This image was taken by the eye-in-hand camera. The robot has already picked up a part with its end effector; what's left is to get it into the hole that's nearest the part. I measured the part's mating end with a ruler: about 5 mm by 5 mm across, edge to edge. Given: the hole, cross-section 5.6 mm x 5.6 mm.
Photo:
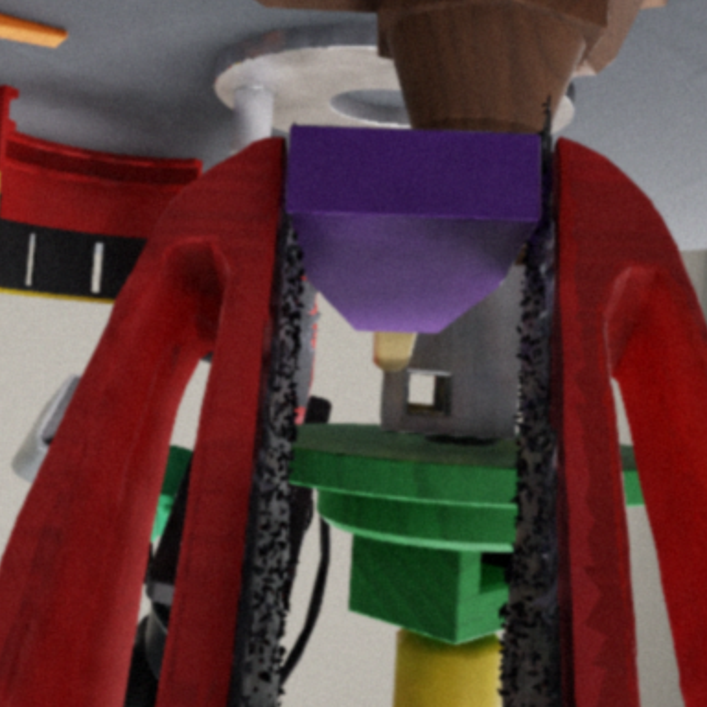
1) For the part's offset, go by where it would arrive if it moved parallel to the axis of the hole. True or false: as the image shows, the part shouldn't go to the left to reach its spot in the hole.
True

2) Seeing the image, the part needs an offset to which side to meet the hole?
The right

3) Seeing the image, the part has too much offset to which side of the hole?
The left

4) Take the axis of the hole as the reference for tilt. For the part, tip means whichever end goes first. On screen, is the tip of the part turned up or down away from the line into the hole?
down

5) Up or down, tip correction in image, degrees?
Up 9°

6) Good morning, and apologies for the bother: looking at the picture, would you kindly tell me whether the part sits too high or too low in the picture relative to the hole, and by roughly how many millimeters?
Too high, by 5.7 mm

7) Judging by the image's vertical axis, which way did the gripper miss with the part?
Up
